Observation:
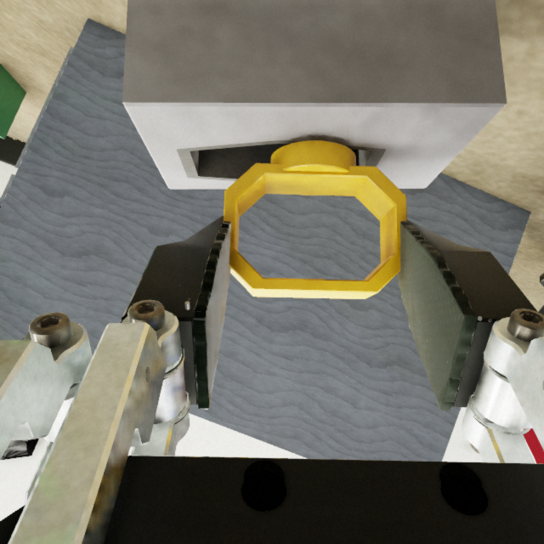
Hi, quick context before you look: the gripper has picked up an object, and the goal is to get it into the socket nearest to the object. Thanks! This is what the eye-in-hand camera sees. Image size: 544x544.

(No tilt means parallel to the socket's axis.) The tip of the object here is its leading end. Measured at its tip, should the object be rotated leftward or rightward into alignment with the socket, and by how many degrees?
Leftward, 2°
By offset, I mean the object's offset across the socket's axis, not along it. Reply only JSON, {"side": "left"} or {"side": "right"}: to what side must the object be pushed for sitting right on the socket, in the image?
{"side": "left"}
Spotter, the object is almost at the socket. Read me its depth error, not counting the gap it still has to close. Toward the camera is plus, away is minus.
+6.6 mm
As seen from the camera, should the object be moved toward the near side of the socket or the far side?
far
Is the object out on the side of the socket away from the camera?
No
